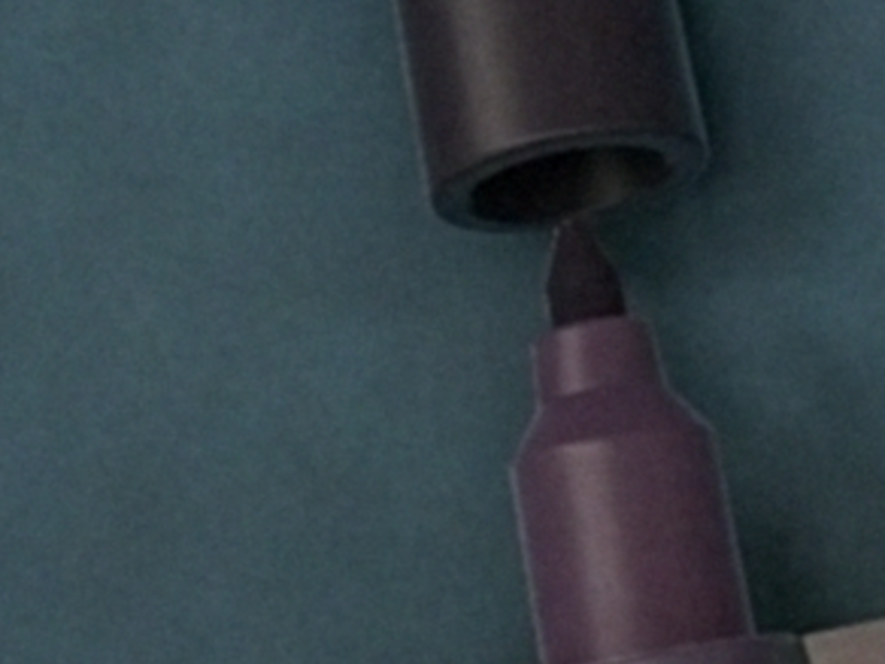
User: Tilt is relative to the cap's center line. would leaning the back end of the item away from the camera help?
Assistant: no

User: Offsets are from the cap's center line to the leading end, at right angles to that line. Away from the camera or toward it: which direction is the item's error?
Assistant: Toward the camera.

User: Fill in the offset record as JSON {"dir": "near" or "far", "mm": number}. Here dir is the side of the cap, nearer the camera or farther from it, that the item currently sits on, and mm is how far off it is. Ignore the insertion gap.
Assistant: {"dir": "near", "mm": 8}

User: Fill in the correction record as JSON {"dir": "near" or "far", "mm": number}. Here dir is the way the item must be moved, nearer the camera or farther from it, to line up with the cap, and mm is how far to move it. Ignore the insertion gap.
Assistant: {"dir": "far", "mm": 8}
